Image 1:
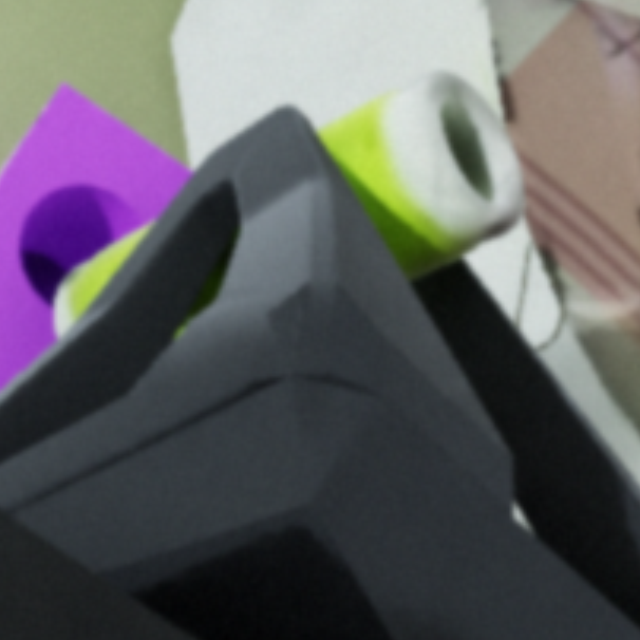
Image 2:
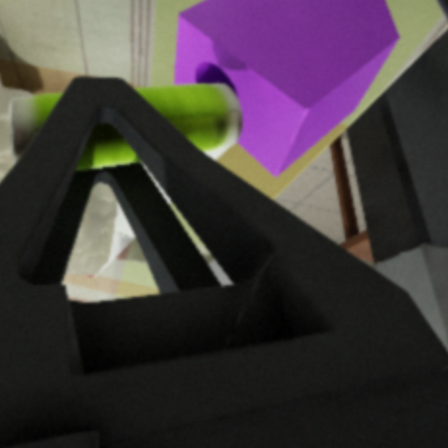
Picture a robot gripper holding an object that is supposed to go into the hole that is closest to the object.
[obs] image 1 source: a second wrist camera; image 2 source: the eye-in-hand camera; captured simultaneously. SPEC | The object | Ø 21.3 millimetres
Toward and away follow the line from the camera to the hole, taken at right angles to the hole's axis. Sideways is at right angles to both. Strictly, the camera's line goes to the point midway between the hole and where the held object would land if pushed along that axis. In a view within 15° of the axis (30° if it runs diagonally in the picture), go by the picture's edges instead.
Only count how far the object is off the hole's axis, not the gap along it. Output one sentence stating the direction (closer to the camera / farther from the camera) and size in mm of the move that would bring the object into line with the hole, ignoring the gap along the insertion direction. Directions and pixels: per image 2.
Move it 12.3 mm farther from the camera.
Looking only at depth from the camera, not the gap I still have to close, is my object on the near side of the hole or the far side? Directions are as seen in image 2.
It's on the near side.
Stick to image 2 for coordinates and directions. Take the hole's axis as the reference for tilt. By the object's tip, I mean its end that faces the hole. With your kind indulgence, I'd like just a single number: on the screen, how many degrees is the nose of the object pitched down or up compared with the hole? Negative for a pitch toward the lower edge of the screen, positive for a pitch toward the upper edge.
-23°
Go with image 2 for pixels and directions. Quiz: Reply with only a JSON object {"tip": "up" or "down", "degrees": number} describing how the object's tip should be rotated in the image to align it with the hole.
{"tip": "up", "degrees": 23}
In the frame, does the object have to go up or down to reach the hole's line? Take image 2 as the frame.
It has to go up in the frame.
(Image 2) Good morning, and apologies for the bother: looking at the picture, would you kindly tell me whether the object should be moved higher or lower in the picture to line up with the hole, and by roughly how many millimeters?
Higher, by 8.9 mm
